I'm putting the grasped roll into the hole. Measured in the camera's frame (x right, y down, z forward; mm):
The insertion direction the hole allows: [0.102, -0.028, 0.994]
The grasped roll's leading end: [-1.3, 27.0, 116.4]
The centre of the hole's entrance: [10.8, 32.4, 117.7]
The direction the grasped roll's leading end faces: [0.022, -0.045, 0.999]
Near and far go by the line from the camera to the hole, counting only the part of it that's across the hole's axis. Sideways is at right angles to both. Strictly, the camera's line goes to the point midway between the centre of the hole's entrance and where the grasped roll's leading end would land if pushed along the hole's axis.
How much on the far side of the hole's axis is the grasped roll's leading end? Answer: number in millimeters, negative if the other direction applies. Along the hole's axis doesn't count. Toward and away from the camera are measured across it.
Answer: -3
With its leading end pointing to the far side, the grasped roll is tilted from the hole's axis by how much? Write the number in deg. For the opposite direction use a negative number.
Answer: 0
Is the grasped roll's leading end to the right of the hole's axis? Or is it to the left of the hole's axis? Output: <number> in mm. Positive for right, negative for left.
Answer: -13
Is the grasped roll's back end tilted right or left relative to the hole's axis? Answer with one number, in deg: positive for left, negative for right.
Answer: -5
